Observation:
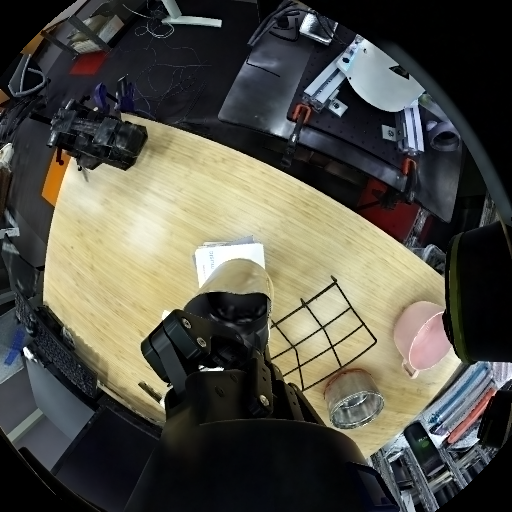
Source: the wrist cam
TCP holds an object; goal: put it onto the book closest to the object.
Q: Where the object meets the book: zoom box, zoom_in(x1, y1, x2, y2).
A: zoom_in(160, 180, 370, 390)
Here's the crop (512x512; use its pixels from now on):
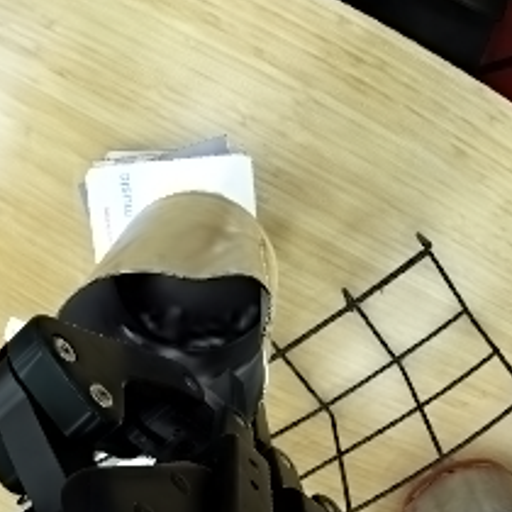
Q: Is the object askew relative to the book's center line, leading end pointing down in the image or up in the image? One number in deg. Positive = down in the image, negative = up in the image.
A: -1
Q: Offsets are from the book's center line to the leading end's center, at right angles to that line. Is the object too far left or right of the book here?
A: right
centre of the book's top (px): (172, 236)
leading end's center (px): (193, 273)
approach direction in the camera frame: [0.08, -0.14, 0.99]
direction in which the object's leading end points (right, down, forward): [0.07, -0.17, 0.98]
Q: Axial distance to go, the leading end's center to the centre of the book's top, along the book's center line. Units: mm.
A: Hard to tell at this size: roughly 71 to 103 mm. A closer look would settle it.
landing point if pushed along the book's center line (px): (212, 234)
